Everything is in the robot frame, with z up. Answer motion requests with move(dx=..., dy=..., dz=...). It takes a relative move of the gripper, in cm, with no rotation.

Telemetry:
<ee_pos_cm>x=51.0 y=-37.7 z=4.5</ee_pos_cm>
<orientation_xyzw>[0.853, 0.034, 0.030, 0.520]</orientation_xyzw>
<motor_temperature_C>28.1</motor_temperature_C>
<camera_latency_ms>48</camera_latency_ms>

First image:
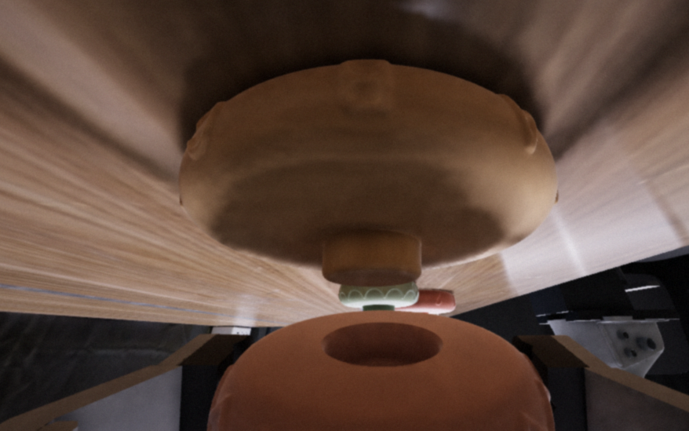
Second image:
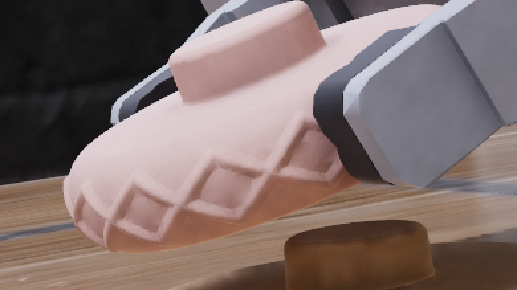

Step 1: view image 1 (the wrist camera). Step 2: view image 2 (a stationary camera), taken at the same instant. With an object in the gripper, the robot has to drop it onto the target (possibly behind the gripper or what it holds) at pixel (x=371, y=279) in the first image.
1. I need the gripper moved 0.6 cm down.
move(dx=0.0, dy=0.0, dz=-0.6)
